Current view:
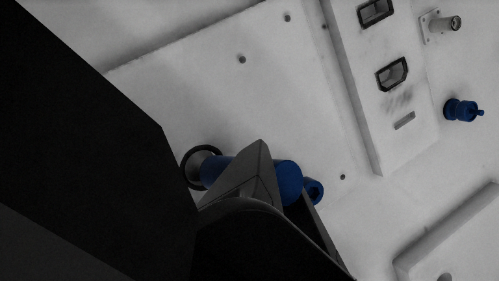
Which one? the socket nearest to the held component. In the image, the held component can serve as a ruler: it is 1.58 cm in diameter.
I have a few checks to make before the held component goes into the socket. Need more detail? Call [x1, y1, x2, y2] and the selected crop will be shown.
[160, 80, 340, 260]
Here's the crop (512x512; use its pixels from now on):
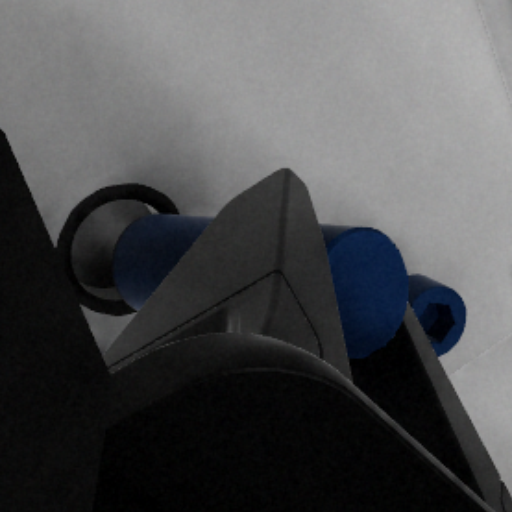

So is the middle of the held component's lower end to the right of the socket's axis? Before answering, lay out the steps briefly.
Leading end at (154, 263), socket at (122, 251)
Gap along the axis ≈ 4.9 mm
Pushed straight in, it lands at (144, 255)
Its miss has a component of 21.8 px to the right
Scale that way ≈ 5.97 px/mm
Offset = 21.8 / 5.97 = 3.7 mm
Answer: Yes

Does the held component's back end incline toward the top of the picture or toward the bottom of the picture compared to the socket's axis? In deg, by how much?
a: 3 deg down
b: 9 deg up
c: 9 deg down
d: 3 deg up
b

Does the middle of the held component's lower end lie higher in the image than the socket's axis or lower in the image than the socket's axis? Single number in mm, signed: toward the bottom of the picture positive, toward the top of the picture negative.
1.2

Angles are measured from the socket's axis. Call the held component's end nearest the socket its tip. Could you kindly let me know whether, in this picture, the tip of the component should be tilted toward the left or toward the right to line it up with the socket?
The tip should be tilted toward the right.
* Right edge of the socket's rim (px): (172, 245)
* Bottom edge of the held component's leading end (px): (159, 312)
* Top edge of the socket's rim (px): (121, 199)
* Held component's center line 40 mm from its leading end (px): (314, 285)
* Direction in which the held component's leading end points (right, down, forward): [-0.59, 0.00, 0.81]
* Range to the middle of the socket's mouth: 17.0 cm
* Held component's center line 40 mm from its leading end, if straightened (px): (259, 345)
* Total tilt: 15 deg
